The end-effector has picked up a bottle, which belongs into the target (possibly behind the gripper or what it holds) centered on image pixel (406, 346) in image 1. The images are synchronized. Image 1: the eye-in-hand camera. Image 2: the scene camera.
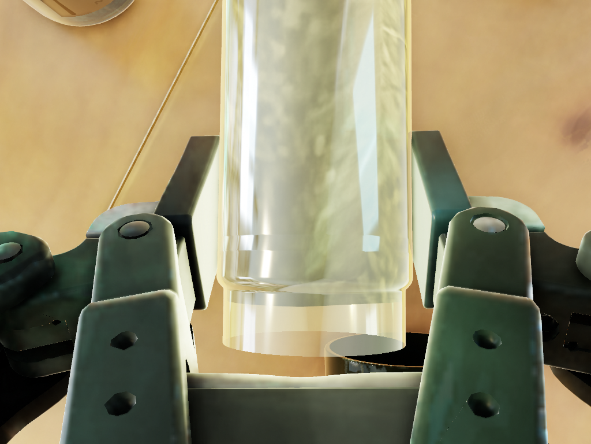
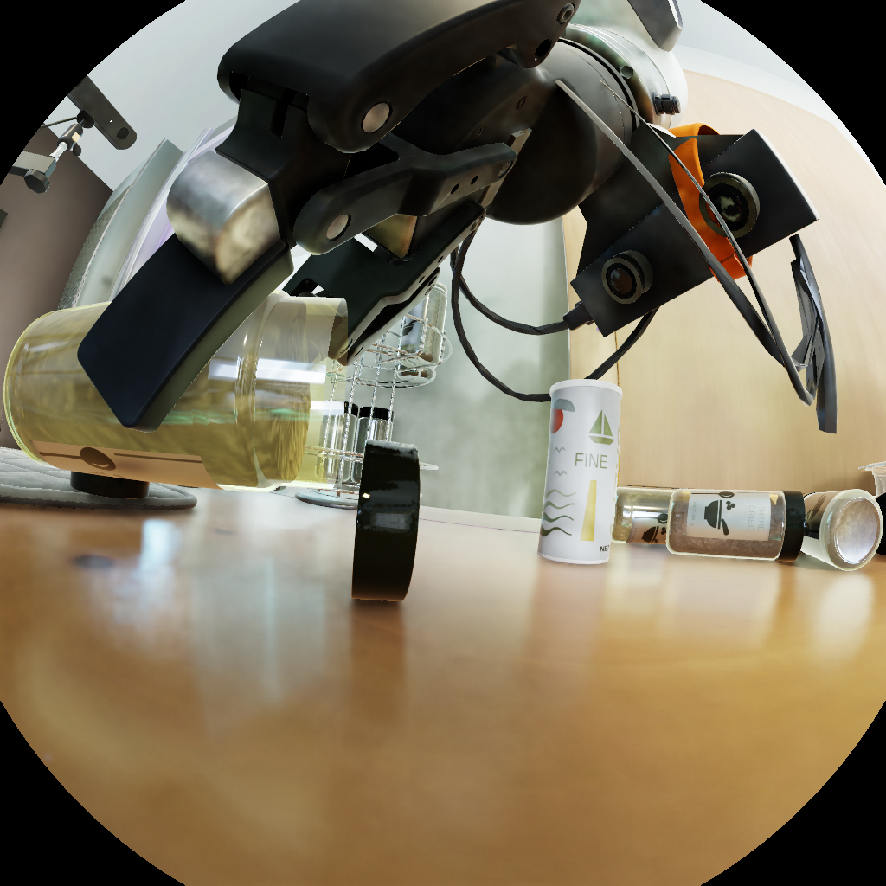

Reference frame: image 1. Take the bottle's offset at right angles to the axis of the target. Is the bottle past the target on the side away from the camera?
No

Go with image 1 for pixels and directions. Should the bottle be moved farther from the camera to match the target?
Yes

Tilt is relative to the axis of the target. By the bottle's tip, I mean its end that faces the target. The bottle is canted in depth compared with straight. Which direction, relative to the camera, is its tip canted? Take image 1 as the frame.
Toward the camera

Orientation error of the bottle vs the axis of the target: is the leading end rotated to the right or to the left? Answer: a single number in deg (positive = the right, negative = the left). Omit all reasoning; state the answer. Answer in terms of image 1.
-1

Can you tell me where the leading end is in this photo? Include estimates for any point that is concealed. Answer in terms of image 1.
(313, 341)

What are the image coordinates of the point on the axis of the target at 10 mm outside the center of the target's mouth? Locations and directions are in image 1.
(406, 309)

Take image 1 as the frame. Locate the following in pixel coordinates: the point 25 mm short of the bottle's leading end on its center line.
(314, 228)

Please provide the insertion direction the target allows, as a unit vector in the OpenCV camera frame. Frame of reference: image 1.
[0.01, 1.00, -0.01]

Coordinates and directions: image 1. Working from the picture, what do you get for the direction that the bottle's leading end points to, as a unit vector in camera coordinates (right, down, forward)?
[-0.01, 1.00, -0.07]

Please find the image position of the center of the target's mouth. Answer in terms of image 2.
(357, 518)

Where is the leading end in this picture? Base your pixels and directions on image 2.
(337, 393)

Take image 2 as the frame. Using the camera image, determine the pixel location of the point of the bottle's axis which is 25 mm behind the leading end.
(228, 389)

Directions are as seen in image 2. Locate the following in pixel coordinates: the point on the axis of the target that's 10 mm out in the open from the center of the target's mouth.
(321, 514)

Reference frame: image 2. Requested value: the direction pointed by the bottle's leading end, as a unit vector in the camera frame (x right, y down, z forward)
[0.98, 0.05, 0.20]

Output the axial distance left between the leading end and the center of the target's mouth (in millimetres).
7.0

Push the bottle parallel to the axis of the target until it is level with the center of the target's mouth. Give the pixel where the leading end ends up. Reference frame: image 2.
(370, 398)

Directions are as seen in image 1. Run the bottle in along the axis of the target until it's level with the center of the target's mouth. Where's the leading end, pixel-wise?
(313, 374)
